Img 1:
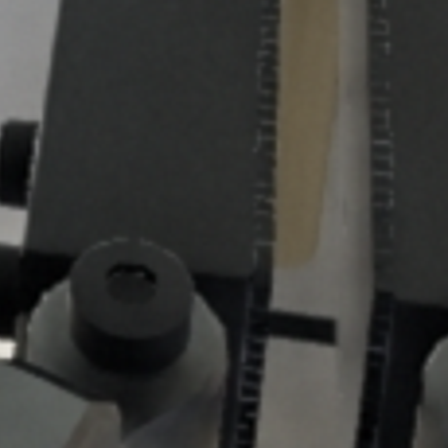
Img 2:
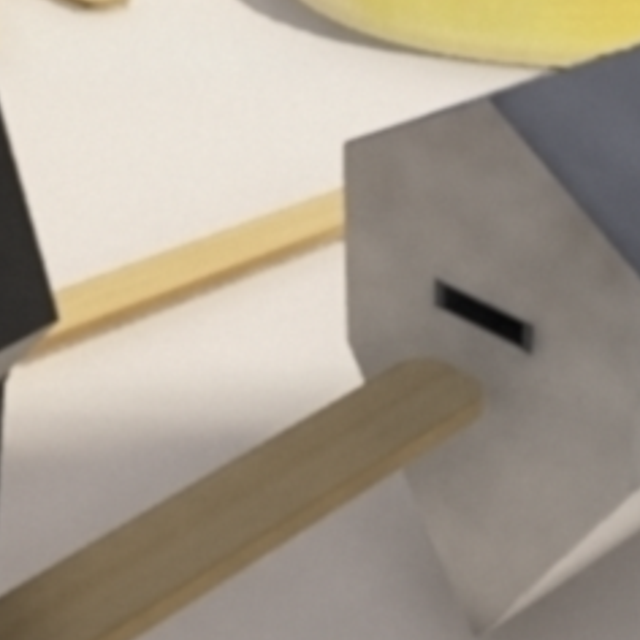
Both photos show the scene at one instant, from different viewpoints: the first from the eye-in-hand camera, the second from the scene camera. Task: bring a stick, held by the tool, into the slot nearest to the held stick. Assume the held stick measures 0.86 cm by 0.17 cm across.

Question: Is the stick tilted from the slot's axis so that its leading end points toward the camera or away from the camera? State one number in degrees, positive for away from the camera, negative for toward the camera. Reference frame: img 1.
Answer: -5
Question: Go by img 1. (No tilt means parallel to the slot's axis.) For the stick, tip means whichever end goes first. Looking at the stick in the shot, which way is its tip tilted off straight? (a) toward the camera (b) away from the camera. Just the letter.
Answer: a
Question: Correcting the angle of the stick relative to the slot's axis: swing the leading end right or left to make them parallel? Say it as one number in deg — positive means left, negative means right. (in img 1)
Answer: +1
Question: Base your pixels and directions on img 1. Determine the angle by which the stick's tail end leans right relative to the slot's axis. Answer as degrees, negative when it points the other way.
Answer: -1
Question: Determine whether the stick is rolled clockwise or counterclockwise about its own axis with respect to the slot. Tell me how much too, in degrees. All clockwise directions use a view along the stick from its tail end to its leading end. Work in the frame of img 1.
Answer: Counterclockwise, 2°
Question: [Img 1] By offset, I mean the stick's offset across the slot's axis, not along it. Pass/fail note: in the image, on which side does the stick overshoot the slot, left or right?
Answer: Left
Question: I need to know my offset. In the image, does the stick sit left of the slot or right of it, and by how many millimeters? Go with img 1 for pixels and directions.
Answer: Left of it, 5.0 mm
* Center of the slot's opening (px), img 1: (313, 329)
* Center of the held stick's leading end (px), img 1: (263, 257)
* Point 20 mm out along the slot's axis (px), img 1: (335, 177)
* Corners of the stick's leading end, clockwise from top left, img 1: (215, 243), (310, 255), (311, 271), (215, 259)
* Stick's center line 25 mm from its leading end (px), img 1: (286, 36)
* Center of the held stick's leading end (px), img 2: (459, 377)
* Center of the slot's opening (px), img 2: (482, 315)
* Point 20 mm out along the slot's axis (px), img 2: (297, 403)
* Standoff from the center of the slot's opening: 7.7 mm
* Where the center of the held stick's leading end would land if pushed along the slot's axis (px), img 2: (525, 343)
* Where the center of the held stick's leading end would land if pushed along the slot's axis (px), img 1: (256, 313)
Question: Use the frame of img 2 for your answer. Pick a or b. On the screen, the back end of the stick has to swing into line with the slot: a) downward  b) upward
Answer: b
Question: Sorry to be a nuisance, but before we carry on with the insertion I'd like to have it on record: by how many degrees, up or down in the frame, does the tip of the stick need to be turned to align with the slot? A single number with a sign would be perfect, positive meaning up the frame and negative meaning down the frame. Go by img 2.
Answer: -4°
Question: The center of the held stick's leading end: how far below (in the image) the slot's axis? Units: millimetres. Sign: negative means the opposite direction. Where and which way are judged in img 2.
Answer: +3.7
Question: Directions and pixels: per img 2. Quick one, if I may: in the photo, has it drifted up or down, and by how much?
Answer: Down, 3.7 mm
